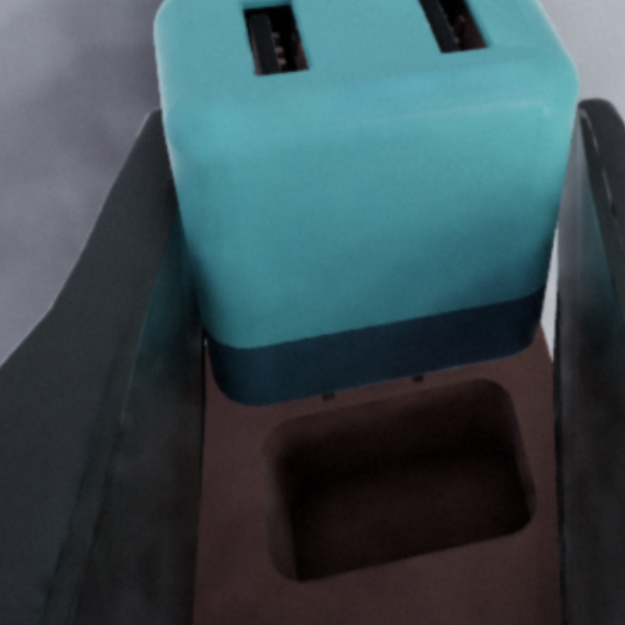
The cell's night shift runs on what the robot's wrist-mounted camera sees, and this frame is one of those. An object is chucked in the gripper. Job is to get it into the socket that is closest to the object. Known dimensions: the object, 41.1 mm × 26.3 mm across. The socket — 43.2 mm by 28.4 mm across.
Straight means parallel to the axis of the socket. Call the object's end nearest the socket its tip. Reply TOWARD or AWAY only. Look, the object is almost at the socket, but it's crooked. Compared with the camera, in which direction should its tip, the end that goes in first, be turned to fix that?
AWAY
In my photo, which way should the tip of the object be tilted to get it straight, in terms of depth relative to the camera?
Away from the camera
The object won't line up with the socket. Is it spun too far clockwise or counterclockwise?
It's spun 4.2° too far counterclockwise.
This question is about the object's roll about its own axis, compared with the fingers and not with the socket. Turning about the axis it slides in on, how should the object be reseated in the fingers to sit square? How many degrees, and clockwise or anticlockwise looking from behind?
11.8 degrees clockwise
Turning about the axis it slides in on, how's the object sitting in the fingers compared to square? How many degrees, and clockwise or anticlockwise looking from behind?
11.8 degrees anticlockwise
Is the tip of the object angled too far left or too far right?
Too far left
